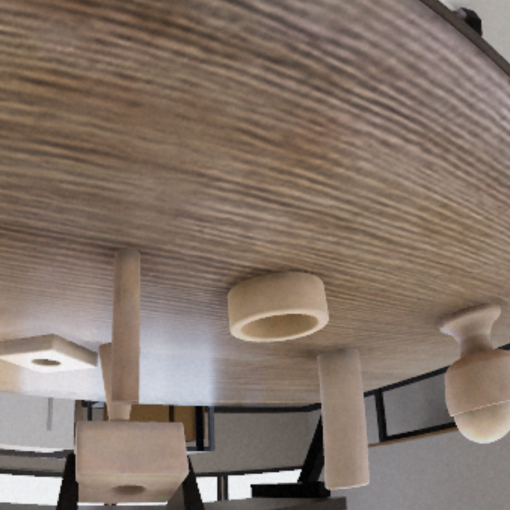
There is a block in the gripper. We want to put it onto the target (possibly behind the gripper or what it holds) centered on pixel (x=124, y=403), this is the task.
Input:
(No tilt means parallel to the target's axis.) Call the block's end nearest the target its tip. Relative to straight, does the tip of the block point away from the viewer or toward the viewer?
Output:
away
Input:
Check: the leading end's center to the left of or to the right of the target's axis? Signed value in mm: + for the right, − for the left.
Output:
0
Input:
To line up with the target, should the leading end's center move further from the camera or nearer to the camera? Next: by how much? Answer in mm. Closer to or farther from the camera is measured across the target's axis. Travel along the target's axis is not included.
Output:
Unclear from this view: probably between 5 mm nearer and 8 mm further. I'd look again from closer, or from another side.
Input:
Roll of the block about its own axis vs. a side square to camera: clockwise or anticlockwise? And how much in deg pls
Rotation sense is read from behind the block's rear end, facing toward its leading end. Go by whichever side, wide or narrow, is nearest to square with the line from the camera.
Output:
Clockwise, 8 degrees
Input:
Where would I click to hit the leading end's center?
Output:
(125, 441)
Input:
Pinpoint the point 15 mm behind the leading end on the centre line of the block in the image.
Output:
(127, 488)
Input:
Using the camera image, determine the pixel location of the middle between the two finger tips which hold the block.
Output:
(130, 461)
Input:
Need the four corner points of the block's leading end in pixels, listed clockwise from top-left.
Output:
(76, 419), (184, 420), (164, 458), (73, 458)
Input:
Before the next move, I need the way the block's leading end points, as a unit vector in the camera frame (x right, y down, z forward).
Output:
[-0.07, -0.71, 0.70]
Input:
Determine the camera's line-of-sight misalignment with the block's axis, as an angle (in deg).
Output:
66 degrees
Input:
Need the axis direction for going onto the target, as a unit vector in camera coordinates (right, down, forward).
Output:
[0.00, -0.91, 0.42]
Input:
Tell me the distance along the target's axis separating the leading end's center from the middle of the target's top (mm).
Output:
11 mm
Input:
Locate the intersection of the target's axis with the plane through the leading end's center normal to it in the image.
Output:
(124, 441)
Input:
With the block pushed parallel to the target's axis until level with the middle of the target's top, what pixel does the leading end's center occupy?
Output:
(125, 404)
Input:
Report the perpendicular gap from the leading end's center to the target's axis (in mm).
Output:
3 mm
